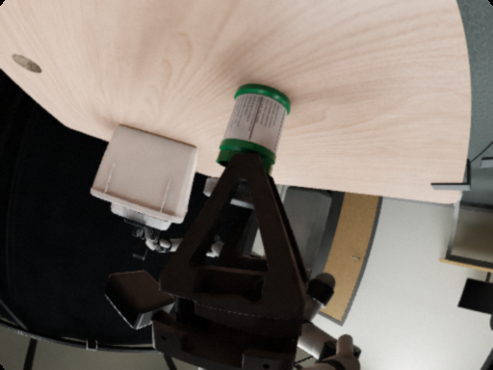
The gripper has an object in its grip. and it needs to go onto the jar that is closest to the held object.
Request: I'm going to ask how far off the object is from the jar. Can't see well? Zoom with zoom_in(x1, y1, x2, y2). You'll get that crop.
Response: zoom_in(180, 130, 290, 240)
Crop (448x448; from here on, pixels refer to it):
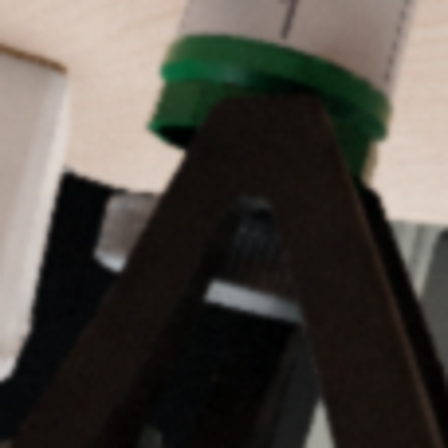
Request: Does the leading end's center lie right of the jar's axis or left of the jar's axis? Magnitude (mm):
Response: 1 mm right
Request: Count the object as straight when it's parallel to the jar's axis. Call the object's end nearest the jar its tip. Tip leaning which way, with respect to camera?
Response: Away from the camera.
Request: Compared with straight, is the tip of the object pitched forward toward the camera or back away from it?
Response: The tip is pitched back away from the camera.
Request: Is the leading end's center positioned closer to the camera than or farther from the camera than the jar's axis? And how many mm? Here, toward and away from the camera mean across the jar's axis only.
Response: Hard to tell from this view: somewhere between 5 mm closer and 11 mm farther. I'd look again from closer, or from another side.
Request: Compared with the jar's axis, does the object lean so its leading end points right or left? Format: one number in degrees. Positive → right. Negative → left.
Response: -0.6
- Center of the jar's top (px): (257, 159)
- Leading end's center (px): (238, 237)
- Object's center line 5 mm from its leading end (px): (230, 268)
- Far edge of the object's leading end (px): (234, 253)
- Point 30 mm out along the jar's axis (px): (202, 351)
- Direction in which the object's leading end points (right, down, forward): [0.26, -0.95, 0.17]
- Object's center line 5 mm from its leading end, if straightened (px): (229, 268)
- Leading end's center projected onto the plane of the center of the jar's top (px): (260, 163)
